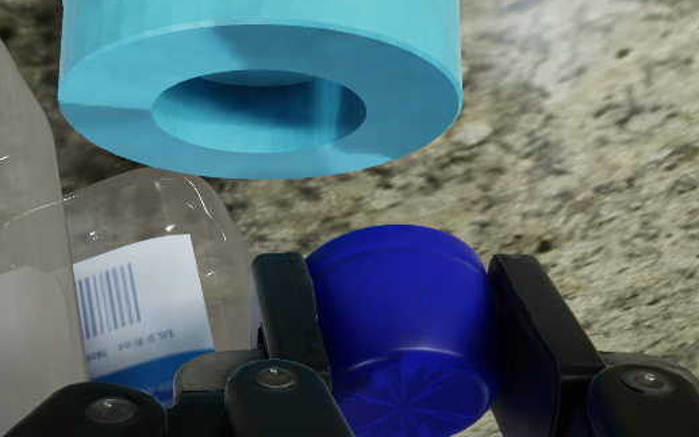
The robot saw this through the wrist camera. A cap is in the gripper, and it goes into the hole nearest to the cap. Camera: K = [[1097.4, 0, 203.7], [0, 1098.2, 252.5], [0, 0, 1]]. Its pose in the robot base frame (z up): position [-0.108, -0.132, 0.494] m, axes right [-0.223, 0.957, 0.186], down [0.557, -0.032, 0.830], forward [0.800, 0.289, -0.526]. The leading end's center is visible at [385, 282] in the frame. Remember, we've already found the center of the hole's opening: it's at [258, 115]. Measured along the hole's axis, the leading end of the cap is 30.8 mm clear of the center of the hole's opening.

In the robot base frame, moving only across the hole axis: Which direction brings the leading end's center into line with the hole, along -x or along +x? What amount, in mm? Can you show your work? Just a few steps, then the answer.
Move right ≈ -20.5 mm, along [-0.31, 0.92, 0.24]
Move farther from the camera ≈ 5.8 mm, along [0.89, 0.37, -0.27]
x: -20.5 × -0.31 + 5.8 × 0.89 = 11.5 mm
Answer: 11.5 mm +x

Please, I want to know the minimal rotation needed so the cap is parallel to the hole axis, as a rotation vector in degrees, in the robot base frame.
[-3, 23, 5]

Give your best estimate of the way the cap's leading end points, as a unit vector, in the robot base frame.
[0.08, 0.20, -0.98]

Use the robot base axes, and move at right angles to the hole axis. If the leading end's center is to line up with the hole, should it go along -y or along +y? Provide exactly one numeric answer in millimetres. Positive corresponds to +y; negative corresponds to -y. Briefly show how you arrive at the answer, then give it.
Move right ≈ -20.5 mm, along [-0.31, 0.92, 0.24]
Move farther from the camera ≈ 5.8 mm, along [0.89, 0.37, -0.27]
y: -20.5 × 0.92 + 5.8 × 0.37 = -16.7 mm
Answer: -16.7

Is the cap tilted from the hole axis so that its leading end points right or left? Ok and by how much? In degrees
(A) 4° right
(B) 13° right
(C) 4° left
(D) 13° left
C

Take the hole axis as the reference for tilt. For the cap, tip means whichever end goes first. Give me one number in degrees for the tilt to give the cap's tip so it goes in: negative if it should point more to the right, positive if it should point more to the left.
-4°

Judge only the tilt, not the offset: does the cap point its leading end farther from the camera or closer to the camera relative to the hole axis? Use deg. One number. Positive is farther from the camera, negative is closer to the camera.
+24

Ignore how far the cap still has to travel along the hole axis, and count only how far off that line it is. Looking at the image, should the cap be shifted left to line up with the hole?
Yes

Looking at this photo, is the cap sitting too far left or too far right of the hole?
It's sitting too far right.

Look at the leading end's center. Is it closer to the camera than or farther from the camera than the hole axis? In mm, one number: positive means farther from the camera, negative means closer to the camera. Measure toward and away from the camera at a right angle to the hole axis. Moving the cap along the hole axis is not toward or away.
-5.8
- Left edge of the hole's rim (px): [152, 116]
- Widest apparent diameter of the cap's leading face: 197 px
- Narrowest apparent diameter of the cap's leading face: 117 px
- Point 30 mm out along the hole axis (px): [255, 286]
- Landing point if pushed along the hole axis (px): [381, 99]
